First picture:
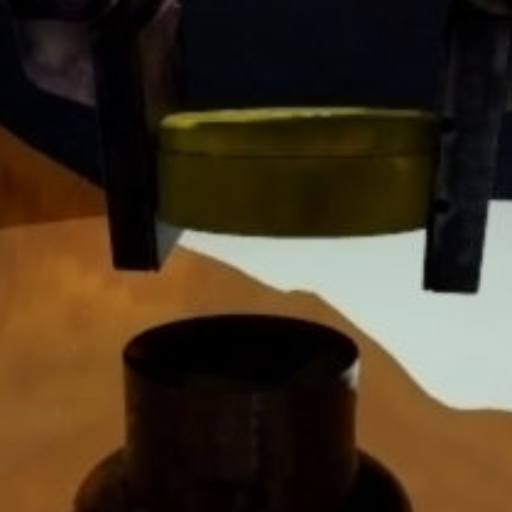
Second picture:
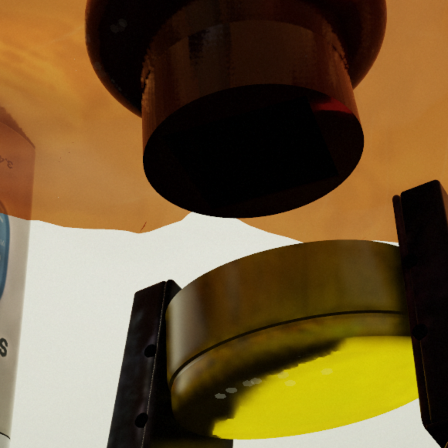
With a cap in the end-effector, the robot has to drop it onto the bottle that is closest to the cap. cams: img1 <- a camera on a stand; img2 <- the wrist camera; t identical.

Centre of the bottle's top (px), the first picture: x=239, y=349
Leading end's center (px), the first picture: x=295, y=217
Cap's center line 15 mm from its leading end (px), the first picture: x=300, y=111
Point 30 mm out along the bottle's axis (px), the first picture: x=240, y=129
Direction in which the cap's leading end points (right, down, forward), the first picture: [0.02, 0.95, 0.31]
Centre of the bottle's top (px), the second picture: x=255, y=158
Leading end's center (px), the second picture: x=297, y=300
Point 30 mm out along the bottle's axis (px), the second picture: x=279, y=353
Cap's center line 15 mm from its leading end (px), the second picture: x=316, y=401
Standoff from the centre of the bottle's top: 14.9 mm
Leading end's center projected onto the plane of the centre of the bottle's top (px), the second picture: x=285, y=217
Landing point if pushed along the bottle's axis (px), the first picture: x=292, y=313
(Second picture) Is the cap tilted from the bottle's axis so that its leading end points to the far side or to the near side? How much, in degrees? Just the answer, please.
Near side, 5 deg
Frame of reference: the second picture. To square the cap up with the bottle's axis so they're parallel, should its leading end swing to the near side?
No
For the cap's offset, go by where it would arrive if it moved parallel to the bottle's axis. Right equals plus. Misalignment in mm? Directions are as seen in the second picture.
3.4 mm
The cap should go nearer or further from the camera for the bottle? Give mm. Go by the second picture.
Nearer, 17.3 mm.
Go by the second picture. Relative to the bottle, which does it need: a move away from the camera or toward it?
toward
